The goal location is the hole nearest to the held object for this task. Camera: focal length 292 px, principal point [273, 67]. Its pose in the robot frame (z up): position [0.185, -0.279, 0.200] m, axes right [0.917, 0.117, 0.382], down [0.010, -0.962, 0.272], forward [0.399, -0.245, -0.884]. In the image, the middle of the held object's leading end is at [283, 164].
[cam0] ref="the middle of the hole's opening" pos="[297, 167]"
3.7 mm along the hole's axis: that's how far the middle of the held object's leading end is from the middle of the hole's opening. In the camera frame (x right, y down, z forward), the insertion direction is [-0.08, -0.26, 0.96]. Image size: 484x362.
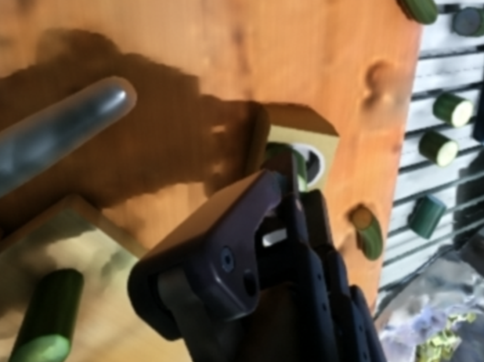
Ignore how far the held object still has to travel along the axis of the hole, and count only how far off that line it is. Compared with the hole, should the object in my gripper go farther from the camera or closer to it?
It should go farther from the camera.
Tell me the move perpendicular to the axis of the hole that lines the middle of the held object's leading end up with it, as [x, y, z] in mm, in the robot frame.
[10.6, -3.7, 3.4]
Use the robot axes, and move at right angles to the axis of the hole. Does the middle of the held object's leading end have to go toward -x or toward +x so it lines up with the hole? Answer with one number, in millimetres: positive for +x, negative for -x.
10.6
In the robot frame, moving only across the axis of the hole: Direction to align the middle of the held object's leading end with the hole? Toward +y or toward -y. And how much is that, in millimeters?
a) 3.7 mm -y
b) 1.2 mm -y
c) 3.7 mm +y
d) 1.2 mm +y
a
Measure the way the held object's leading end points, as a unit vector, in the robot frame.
[0.43, 0.09, -0.90]
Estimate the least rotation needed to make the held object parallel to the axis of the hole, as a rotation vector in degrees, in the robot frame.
[-5, 8, -2]
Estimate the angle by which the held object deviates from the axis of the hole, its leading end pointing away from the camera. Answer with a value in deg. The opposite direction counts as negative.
-2
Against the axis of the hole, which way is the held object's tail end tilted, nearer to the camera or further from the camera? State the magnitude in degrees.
Further, 2°
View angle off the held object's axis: 37°
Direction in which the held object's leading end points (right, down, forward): [0.06, -0.32, 0.94]
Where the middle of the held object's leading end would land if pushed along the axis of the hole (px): [282, 161]
